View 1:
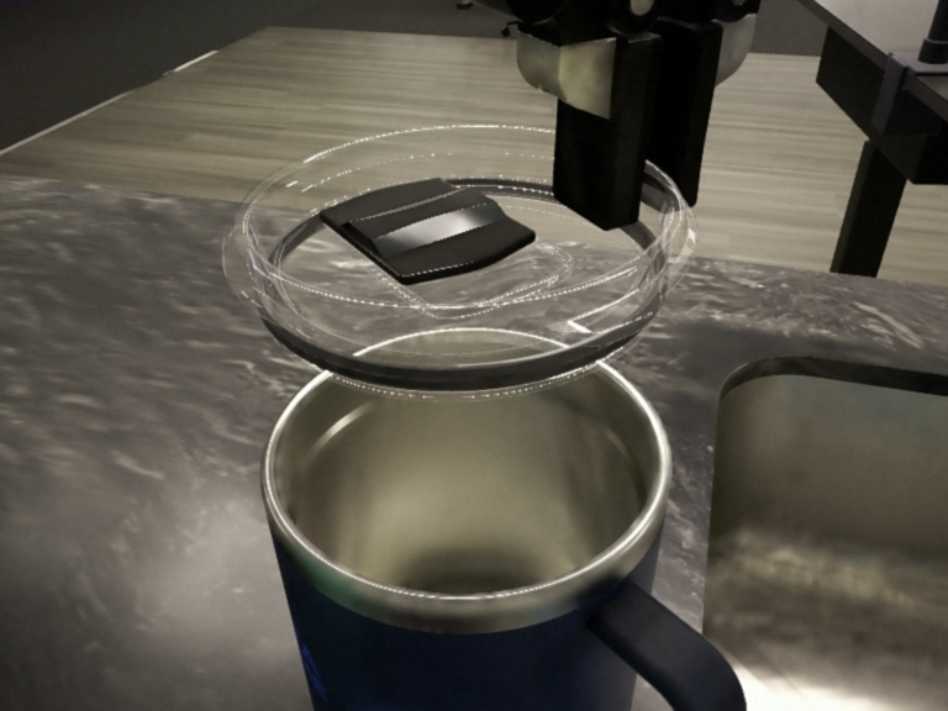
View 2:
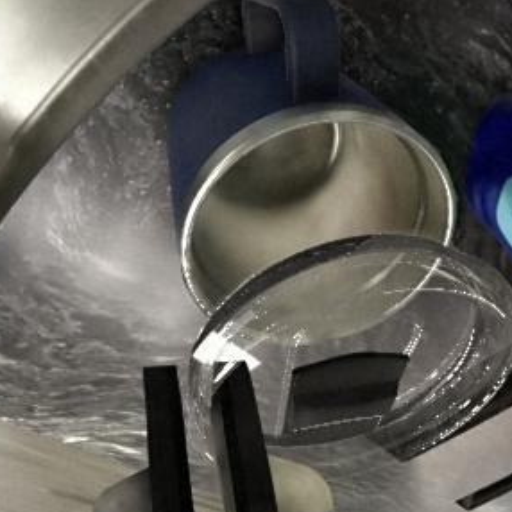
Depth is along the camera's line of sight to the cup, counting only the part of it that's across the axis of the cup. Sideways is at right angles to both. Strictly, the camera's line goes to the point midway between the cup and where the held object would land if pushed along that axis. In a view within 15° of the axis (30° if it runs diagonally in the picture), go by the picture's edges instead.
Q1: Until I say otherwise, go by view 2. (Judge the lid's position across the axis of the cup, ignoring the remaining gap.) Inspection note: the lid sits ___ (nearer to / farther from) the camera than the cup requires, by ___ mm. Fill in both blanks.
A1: Farther from, 4.7 mm

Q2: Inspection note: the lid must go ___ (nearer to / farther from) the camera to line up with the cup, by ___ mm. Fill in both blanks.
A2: Nearer to, 4.7 mm

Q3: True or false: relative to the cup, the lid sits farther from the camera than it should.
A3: True

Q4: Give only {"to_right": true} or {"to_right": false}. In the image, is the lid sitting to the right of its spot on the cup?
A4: {"to_right": false}

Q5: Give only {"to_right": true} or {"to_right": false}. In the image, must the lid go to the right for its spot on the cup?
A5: {"to_right": true}
